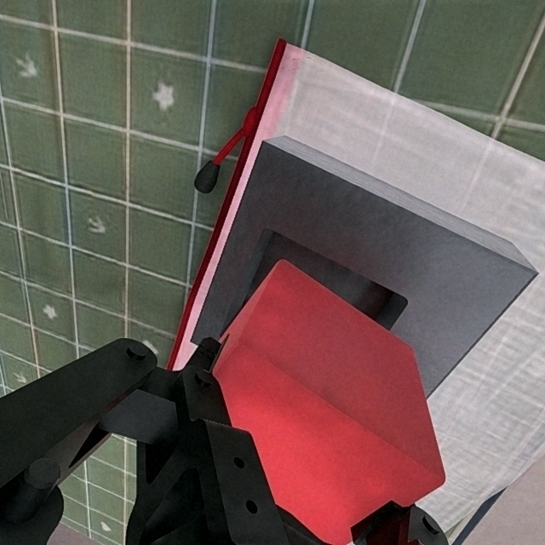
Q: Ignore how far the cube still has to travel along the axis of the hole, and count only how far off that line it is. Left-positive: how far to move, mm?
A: 6 mm

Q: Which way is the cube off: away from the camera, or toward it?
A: away

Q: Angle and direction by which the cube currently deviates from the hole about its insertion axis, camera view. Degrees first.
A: 11° clockwise

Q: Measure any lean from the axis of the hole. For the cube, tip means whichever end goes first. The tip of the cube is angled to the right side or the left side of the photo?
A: It is angled to the left side.

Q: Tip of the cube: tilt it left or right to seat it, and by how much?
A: Right by 5°

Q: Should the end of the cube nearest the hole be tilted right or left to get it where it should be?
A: right
